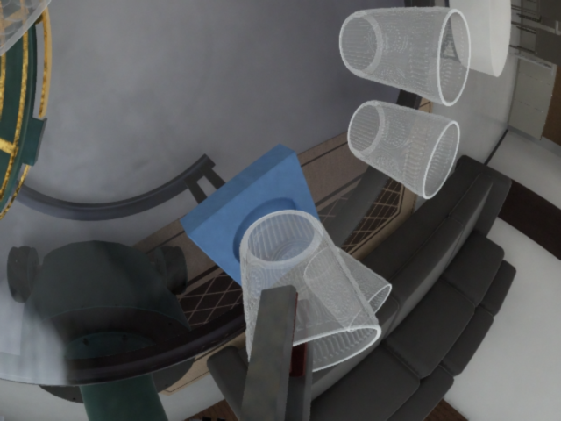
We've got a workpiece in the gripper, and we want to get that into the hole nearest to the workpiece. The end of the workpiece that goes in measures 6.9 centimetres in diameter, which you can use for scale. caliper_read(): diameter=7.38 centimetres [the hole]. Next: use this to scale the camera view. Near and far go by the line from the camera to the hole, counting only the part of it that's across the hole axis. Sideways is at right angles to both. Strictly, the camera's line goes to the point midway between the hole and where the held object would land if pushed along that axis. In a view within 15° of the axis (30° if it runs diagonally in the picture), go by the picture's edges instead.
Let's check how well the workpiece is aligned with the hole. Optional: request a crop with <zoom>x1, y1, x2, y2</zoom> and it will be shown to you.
<zoom>210, 100, 490, 380</zoom>
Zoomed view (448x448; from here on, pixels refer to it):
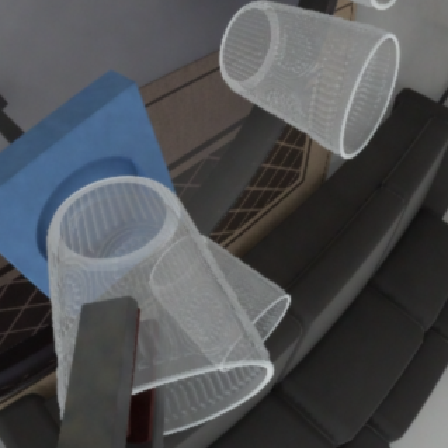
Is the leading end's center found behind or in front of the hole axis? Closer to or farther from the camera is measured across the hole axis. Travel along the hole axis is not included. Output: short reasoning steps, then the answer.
Leading end at (114, 223), hole at (96, 216)
Gap along the axis ≈ 20.5 mm
Pushed straight in, it lands at (92, 202)
Its miss has a component of 13.1 px toward the viewer
Scale that way ≈ 1.22 px/mm
Offset = 13.1 / 1.22 = 10.7 mm
=> in front
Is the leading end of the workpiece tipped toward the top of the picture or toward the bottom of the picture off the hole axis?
up
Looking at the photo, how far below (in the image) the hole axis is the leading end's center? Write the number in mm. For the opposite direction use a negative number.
-3.7
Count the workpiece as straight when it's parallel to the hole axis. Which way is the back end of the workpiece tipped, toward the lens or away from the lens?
Toward the lens
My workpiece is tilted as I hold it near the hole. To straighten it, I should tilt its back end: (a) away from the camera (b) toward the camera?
a
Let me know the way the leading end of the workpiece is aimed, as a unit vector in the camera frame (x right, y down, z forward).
[-0.22, -0.63, 0.74]
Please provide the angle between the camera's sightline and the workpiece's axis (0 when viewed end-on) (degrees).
48
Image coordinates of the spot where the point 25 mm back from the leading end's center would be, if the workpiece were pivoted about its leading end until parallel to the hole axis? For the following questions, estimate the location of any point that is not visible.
(145, 253)
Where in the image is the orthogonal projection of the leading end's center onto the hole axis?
(118, 238)
